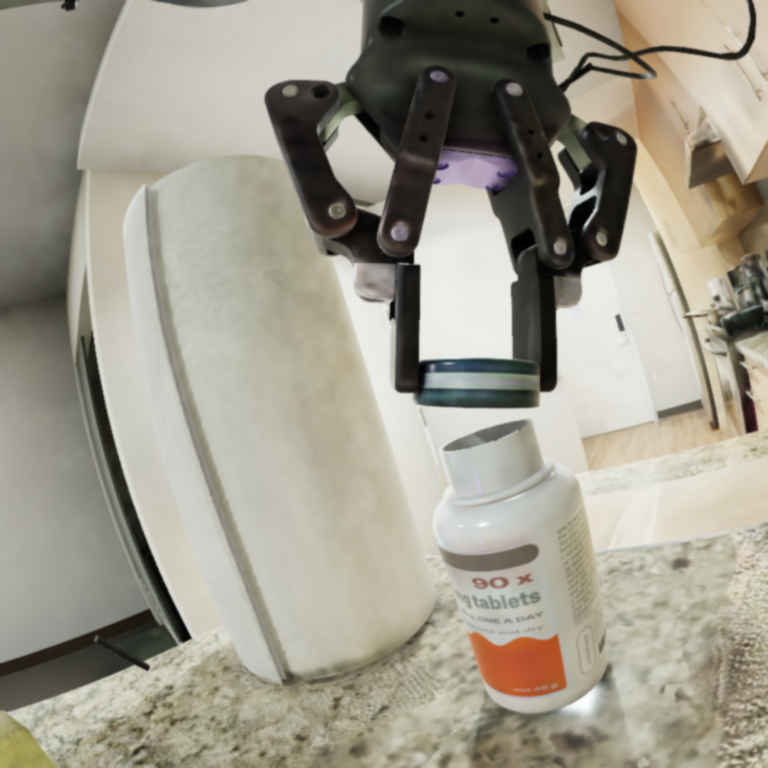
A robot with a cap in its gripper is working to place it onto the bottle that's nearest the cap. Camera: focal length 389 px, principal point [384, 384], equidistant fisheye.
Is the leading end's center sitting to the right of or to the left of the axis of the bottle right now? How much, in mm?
right, 0.1 mm

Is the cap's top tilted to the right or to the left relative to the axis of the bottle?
right

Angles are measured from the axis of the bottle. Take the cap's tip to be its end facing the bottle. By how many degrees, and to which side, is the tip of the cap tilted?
20° to the left
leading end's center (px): [476, 405]
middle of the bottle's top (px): [485, 435]
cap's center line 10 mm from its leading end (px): [476, 373]
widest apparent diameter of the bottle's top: 98 px
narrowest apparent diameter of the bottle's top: 16 px
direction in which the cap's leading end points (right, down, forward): [-0.02, 1.00, -0.02]
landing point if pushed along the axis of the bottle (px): [485, 436]
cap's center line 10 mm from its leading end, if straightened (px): [466, 375]
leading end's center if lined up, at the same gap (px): [475, 405]
